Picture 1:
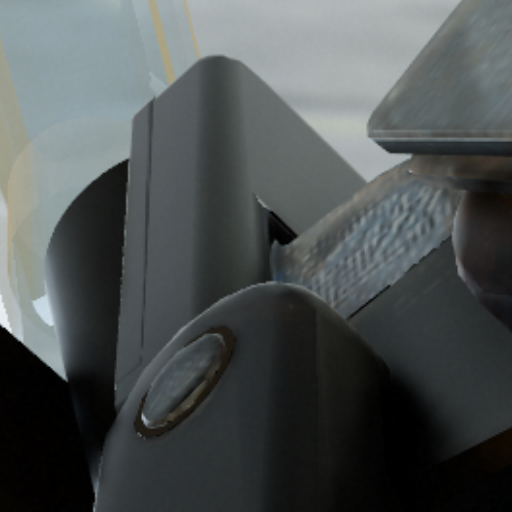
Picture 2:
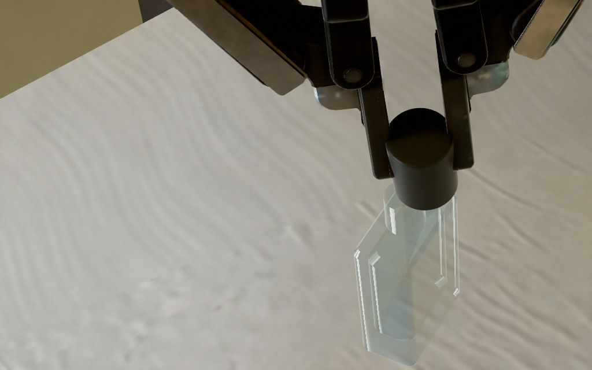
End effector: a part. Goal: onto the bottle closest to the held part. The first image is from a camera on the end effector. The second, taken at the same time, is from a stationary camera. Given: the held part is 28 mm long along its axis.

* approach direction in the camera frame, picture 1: [-0.04, -0.32, 0.95]
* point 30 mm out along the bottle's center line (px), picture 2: (399, 125)
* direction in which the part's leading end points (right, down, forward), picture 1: [-0.17, -0.52, 0.84]
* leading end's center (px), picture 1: (190, 258)
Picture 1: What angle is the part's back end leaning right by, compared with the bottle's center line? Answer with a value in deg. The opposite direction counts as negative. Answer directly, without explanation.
6
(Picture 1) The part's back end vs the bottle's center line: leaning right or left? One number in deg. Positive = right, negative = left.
6
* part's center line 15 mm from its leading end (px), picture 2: (421, 157)
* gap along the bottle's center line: 6.7 mm
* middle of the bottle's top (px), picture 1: (98, 266)
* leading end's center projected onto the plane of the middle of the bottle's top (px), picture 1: (182, 213)
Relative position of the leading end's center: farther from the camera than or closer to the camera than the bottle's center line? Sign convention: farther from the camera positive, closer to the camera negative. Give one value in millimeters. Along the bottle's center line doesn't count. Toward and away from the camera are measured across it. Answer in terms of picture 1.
-3.1
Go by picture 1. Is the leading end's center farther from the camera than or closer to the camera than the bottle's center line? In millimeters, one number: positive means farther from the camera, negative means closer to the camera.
-3.1
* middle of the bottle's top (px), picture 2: (403, 195)
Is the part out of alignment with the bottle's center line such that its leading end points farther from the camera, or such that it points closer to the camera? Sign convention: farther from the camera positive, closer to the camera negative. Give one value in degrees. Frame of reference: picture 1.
-14
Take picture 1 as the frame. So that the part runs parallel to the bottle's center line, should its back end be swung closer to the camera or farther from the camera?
closer
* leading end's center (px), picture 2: (425, 181)
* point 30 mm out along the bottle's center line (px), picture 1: (121, 510)
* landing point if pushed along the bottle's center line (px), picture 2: (426, 196)
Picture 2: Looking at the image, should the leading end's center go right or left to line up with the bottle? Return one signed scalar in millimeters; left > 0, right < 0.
6.7
